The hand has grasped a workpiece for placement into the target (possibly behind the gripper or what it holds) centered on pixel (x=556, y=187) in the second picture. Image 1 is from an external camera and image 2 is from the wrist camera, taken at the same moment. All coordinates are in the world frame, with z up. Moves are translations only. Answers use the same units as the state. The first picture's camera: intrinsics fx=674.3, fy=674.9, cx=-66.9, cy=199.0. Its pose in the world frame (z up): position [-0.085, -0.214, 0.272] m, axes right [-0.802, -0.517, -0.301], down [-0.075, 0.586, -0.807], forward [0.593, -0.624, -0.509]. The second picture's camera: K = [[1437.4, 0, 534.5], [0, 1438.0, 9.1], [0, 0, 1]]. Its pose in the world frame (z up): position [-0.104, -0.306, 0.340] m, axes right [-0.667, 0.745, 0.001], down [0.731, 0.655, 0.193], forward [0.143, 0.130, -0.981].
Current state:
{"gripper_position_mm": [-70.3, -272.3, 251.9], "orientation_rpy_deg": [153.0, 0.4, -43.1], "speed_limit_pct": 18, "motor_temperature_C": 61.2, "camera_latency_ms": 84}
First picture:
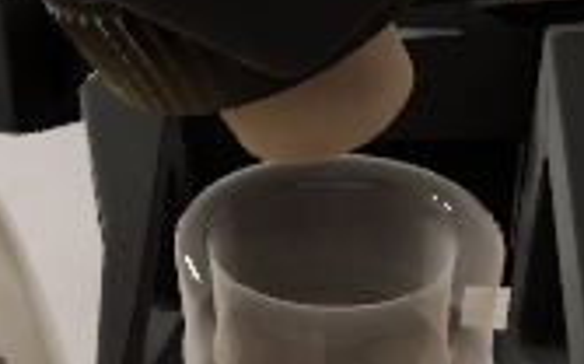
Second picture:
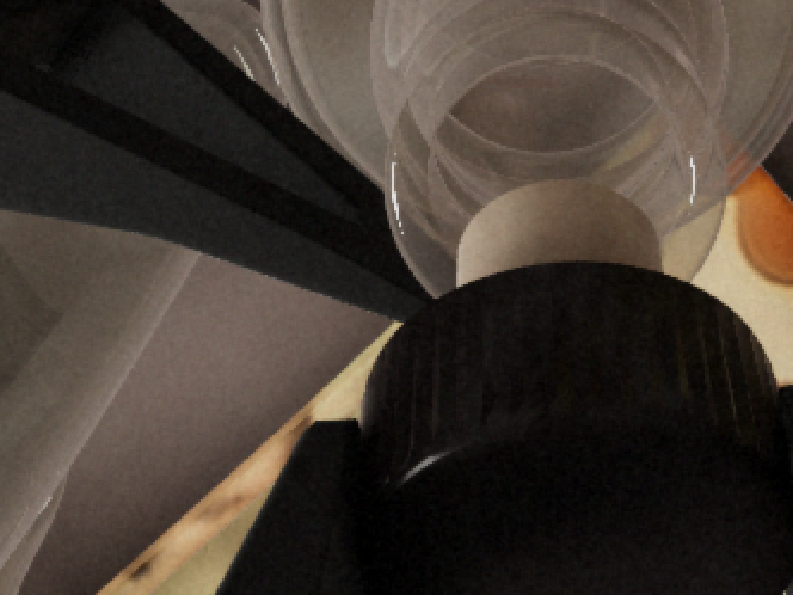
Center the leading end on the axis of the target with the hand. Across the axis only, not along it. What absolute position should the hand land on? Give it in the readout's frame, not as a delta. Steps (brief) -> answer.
Now at [-70.3, -272.3, 251.9]
Move by [0.1, 0.1, 0.0]
x: -70.3 + 0.1 = -70.2
y: -272.3 + 0.1 = -272.2
z: 251.9 + 0.0 = 251.9
So: [-70.2, -272.2, 251.9]
